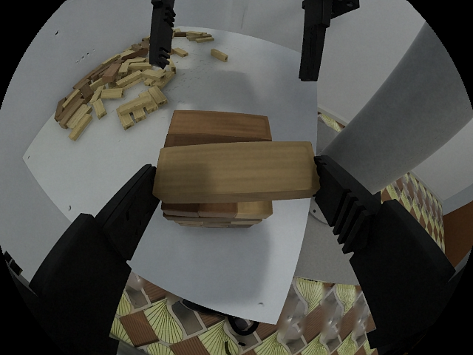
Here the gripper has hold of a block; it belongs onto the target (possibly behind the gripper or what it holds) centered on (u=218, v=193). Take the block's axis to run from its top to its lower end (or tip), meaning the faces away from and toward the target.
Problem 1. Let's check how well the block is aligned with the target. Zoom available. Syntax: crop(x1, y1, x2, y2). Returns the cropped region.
crop(100, 70, 350, 320)
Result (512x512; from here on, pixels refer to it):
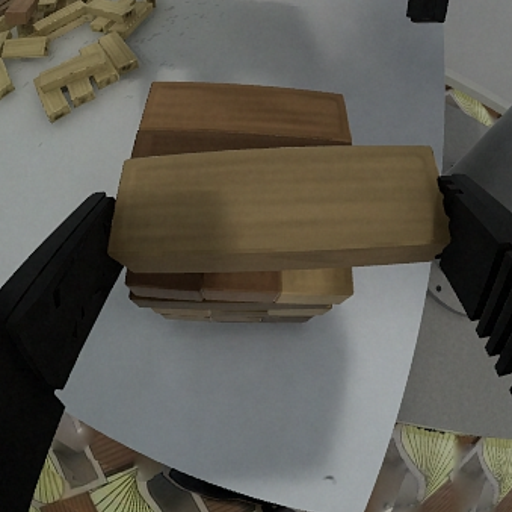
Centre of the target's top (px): [242, 252]
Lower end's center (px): [280, 222]
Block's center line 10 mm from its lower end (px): [278, 201]
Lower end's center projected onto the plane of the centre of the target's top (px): [267, 260]
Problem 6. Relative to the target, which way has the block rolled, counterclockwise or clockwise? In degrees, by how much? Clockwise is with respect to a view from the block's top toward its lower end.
1° counterclockwise
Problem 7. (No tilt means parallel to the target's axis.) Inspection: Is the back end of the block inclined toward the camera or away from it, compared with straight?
The back end is inclined 4° toward the camera.
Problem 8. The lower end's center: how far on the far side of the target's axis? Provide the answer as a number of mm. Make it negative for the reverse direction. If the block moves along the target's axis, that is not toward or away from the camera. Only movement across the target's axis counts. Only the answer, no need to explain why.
-0.4
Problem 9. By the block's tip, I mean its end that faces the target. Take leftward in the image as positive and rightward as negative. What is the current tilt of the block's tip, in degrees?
-10°
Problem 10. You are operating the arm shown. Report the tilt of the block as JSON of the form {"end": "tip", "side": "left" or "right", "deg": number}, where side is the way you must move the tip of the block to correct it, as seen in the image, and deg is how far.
{"end": "tip", "side": "left", "deg": 10}
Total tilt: 11°
